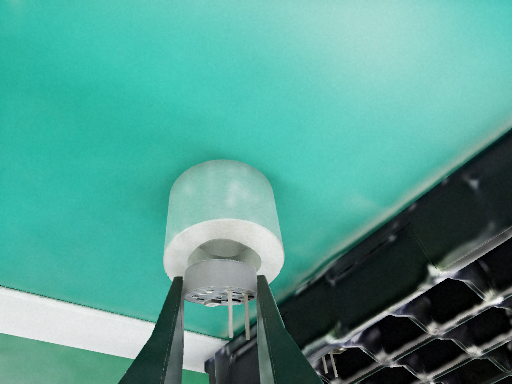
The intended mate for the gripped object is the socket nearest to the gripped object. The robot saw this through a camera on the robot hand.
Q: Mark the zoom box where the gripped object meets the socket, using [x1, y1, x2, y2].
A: [110, 160, 320, 370]
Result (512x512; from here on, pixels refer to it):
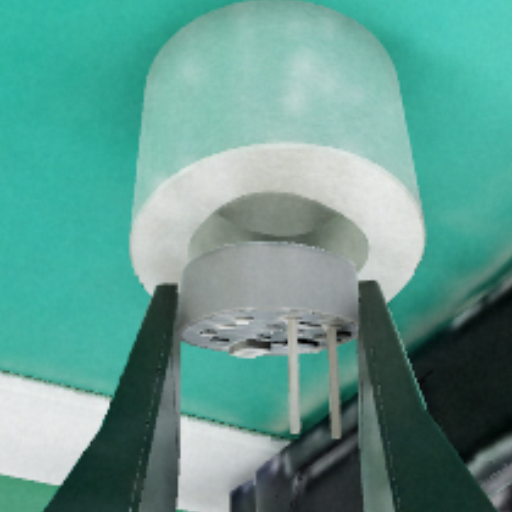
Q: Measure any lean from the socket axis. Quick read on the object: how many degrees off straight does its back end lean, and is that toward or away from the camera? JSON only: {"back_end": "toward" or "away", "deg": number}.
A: {"back_end": "away", "deg": 21}
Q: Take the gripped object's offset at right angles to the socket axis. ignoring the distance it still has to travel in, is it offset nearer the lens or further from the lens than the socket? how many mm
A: nearer the lens, 2.6 mm
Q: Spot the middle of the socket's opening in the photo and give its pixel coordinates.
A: [279, 252]
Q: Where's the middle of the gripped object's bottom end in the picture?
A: [270, 267]
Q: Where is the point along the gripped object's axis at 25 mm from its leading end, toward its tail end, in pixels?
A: [273, 435]
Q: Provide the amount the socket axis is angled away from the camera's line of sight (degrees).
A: 50 degrees
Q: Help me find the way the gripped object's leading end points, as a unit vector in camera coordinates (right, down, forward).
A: [-0.06, -0.88, 0.48]
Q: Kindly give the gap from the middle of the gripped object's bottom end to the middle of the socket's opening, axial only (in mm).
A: 5.1 mm
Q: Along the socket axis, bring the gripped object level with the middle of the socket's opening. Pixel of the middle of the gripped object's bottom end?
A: [269, 242]
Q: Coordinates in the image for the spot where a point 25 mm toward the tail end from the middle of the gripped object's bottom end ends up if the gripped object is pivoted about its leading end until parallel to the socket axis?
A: [274, 410]
